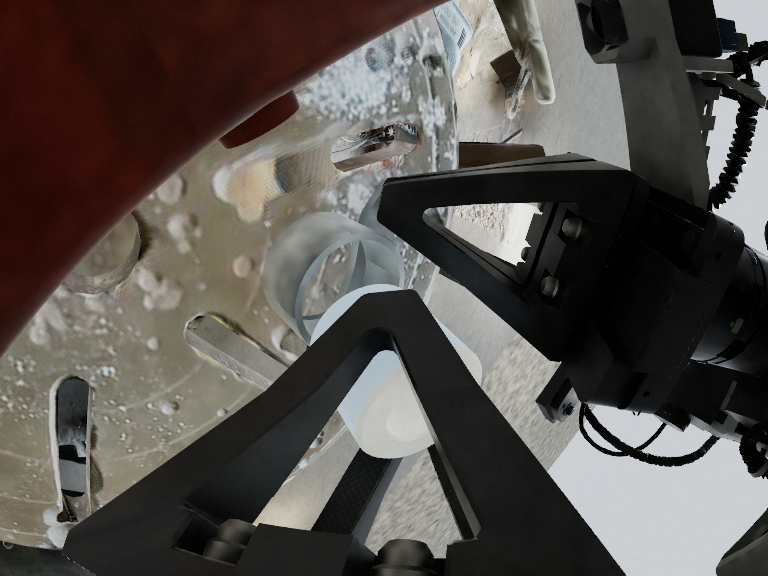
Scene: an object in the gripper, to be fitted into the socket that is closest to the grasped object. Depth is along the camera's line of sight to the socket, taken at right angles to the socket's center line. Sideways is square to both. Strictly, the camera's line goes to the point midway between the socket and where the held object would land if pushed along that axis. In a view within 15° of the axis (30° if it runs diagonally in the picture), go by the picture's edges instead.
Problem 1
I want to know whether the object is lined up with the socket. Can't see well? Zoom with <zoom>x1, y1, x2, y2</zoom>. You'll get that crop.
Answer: <zoom>230, 170, 460, 400</zoom>
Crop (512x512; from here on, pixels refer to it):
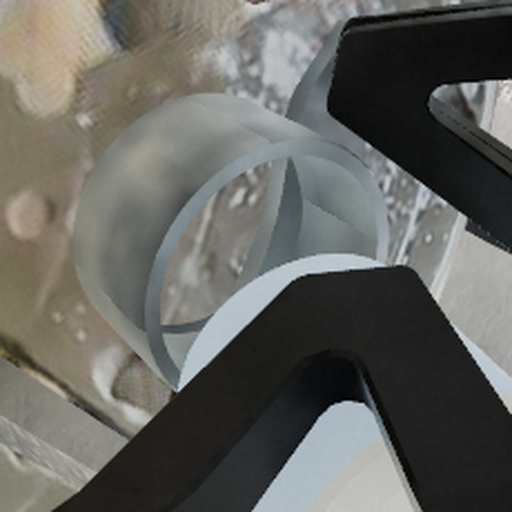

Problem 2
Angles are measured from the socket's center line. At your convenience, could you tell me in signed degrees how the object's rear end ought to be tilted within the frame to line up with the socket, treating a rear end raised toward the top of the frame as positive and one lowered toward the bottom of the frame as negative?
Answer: +8°

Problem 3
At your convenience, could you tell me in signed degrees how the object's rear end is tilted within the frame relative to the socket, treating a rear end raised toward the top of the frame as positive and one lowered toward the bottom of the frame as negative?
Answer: -8°

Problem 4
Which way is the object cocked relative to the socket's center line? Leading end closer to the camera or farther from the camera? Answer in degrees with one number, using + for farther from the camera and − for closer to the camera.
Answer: 6

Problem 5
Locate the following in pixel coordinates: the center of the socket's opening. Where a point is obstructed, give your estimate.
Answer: x=276, y=281

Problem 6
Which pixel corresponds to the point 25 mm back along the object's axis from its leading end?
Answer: x=400, y=492

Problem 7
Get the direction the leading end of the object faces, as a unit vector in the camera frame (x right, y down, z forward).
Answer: [-0.47, -0.46, 0.76]

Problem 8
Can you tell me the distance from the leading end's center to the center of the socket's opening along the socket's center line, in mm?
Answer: 10 mm

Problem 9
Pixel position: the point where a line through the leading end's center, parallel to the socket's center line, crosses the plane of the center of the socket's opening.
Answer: x=259, y=334

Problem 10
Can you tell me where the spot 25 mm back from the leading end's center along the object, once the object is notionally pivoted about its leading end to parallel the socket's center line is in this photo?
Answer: x=433, y=474
